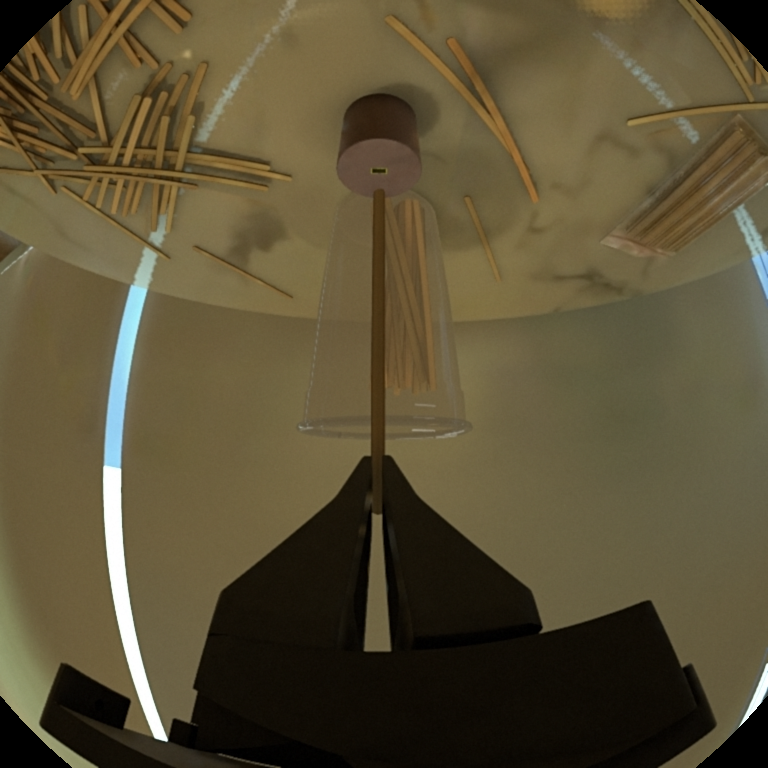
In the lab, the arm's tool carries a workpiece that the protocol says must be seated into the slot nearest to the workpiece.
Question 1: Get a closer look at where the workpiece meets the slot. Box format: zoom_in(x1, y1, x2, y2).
zoom_in(330, 160, 430, 260)
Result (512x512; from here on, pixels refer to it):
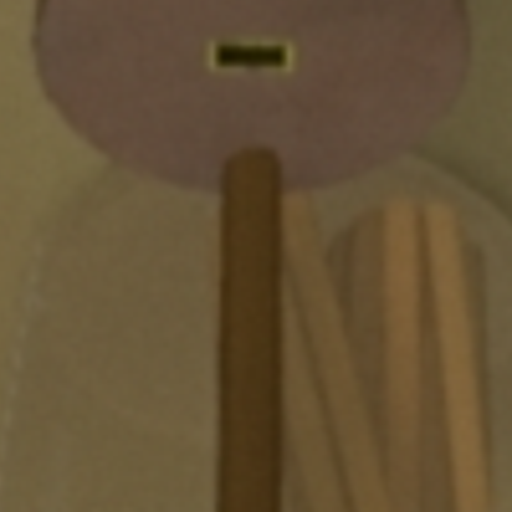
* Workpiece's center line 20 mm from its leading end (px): (251, 333)
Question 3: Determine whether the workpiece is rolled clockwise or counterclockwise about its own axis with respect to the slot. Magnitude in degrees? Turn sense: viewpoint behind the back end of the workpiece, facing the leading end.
Hard to tell from this view: somewhere between 13 deg counterclockwise and 45 deg counterclockwise. I'd look again from closer, or from another side.
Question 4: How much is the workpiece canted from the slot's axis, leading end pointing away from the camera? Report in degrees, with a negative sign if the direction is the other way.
-5
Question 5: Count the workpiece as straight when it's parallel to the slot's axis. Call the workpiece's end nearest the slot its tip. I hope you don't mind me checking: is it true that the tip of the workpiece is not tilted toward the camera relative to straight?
No
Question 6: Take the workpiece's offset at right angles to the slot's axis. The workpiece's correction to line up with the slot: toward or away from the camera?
Away
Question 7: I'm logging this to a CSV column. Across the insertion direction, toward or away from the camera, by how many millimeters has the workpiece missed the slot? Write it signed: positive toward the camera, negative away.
3.7
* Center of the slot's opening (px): (251, 55)
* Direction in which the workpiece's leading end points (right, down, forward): [0.00, -0.99, 0.13]
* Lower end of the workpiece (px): (253, 151)
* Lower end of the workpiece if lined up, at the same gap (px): (249, 180)
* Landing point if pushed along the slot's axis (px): (254, 27)
